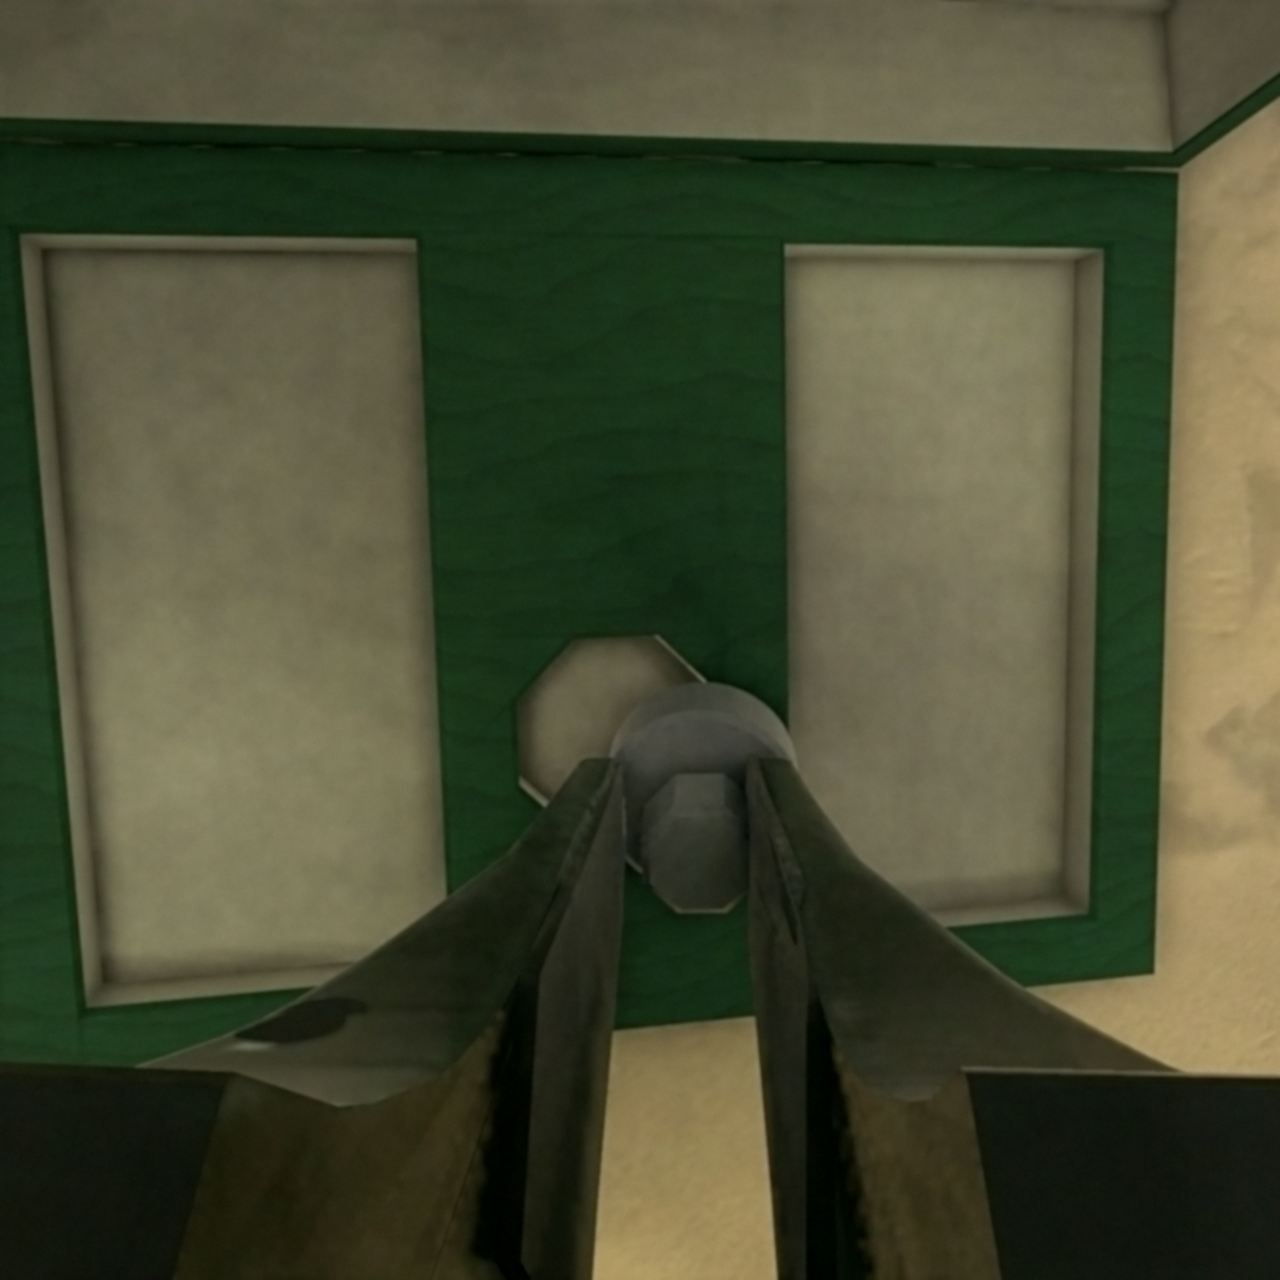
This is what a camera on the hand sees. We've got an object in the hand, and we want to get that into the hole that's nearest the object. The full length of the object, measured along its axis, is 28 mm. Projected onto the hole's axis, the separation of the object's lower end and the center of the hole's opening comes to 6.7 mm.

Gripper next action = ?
Swing the object's tail end 13° right and 10° up in the image, pivoting on its leading end. Move the object 1.05 cm left and 0.32 cm up in the image. Then guide it straight in.

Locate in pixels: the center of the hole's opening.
(619, 738)

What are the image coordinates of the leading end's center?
(702, 767)

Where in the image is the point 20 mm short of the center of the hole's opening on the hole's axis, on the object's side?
(645, 770)

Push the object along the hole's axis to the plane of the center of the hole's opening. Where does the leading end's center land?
(691, 757)
